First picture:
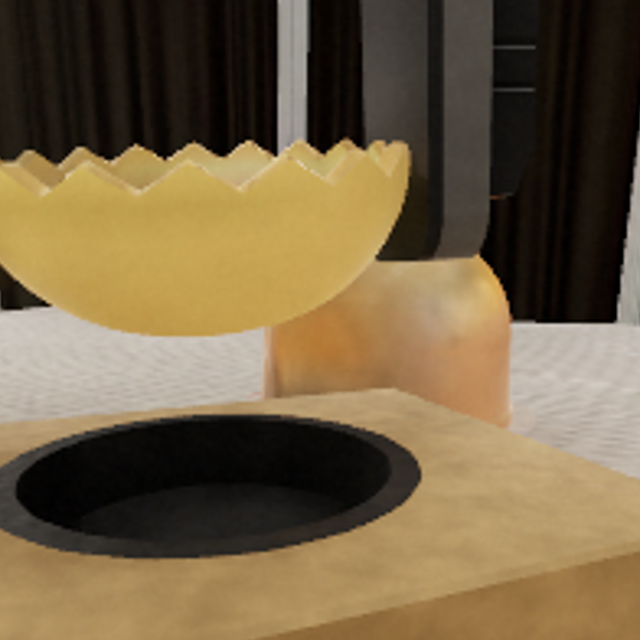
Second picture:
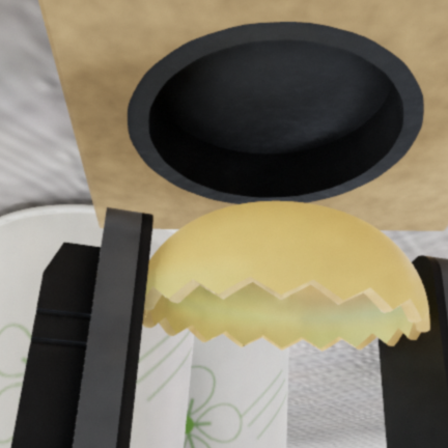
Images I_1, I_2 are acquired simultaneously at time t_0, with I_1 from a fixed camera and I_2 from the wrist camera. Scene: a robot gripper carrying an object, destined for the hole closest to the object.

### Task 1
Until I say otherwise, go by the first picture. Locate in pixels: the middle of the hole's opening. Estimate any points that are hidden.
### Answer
(210, 463)

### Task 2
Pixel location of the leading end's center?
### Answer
(207, 314)

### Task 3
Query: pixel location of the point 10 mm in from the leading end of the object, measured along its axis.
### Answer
(199, 229)

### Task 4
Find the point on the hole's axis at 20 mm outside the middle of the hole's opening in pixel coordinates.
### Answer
(203, 304)

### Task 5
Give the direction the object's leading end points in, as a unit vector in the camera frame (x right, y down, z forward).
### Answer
[0.03, 0.90, 0.43]

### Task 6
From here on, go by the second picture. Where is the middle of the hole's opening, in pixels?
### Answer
(277, 132)

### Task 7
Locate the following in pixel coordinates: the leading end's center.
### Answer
(287, 221)

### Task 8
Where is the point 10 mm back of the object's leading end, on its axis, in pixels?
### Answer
(284, 278)

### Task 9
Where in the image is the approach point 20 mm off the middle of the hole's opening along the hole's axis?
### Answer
(284, 229)

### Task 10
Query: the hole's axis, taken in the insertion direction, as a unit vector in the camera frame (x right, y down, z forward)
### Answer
[-0.07, -0.90, 0.42]

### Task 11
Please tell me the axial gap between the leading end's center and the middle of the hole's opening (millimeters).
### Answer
18.8

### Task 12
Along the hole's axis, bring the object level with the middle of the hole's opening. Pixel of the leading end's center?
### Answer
(281, 130)

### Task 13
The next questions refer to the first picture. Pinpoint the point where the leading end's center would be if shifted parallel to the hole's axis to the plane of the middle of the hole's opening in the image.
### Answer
(214, 461)

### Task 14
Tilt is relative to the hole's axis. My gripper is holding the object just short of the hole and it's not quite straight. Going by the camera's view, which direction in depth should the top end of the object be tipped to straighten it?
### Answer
Away from the camera

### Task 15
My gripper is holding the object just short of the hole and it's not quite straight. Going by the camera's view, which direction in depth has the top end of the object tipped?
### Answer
Toward the camera

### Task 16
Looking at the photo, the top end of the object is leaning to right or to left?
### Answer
left

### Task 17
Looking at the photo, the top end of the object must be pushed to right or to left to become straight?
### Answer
right

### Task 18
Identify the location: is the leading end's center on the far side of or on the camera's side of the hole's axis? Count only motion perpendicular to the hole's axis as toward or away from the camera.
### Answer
far side

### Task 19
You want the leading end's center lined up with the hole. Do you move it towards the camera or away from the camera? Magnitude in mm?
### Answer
0.7 mm towards
